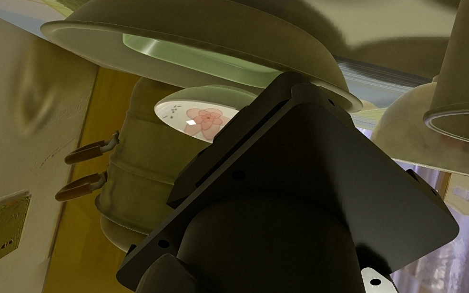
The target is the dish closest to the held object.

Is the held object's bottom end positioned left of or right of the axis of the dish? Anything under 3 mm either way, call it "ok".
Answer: right

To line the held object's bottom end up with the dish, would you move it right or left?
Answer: left

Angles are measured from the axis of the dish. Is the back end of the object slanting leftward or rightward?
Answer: It slants leftward.

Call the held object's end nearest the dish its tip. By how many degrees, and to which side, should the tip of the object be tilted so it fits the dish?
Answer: 2° to the left

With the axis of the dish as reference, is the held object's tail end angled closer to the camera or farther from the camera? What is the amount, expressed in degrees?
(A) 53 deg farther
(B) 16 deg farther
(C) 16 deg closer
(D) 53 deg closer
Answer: C

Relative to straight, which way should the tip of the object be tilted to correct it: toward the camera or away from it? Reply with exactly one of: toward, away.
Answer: toward

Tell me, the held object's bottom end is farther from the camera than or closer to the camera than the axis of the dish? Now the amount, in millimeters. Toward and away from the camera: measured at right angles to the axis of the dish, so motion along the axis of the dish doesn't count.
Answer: Unclear from this view: probably between 23 mm closer and 1 mm farther. I'd look again from closer, or from another side.

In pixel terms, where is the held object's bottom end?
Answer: [233, 101]

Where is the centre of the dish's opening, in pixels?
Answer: [210, 82]

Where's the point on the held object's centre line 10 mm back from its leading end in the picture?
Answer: [230, 114]

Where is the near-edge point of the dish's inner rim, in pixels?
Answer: [207, 51]

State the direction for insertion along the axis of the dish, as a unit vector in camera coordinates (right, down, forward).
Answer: [0.22, -0.98, 0.04]

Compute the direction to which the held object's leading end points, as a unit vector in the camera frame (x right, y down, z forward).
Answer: [0.22, -0.92, 0.32]

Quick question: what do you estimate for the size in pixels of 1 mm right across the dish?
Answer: 1.4

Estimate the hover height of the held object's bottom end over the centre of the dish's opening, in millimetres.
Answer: 10

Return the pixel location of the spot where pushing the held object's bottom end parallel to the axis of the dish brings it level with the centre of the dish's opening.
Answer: [236, 87]

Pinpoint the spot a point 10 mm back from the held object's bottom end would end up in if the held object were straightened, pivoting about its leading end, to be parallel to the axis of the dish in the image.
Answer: [230, 115]
